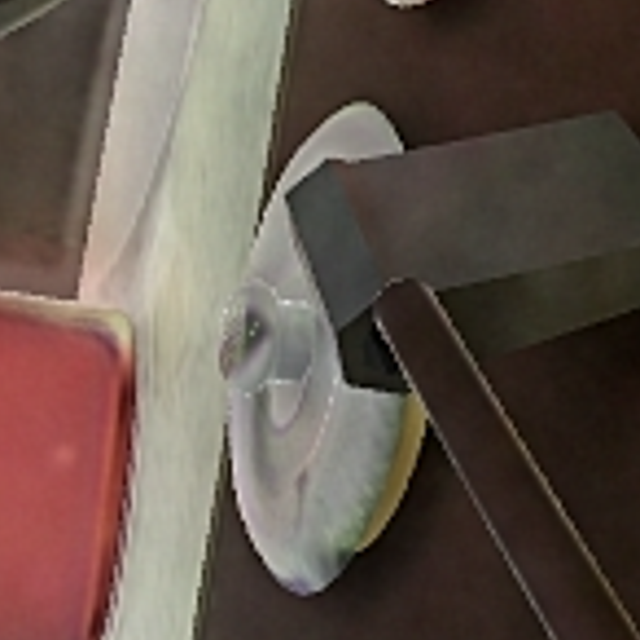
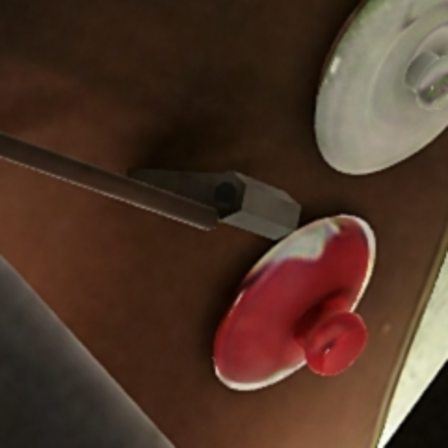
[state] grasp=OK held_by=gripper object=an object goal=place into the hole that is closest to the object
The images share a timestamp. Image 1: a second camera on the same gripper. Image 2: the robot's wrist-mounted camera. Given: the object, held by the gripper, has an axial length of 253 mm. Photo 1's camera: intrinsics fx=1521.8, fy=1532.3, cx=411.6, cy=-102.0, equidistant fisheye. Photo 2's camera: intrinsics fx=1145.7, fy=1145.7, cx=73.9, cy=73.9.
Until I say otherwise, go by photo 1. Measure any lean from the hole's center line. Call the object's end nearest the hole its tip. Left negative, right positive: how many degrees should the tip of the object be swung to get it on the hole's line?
3°
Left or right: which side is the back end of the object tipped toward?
Right
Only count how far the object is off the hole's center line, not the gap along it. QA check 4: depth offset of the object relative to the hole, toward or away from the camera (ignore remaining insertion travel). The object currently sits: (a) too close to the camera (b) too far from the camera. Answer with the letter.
a
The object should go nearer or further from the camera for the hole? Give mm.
Further, 7 mm.
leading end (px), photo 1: (397, 294)
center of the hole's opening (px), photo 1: (396, 345)
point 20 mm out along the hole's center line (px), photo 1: (447, 461)
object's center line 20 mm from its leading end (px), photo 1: (460, 408)
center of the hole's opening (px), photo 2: (225, 194)
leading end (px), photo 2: (213, 220)
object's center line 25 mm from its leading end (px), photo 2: (157, 200)
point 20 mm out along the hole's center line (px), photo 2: (183, 179)
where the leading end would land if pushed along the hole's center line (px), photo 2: (216, 221)
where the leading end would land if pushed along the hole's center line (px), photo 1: (393, 285)
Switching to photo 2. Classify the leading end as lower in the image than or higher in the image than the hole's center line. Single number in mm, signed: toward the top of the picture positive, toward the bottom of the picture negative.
-8
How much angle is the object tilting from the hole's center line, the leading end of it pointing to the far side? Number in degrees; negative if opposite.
-3
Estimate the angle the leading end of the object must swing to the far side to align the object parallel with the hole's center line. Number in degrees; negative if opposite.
3
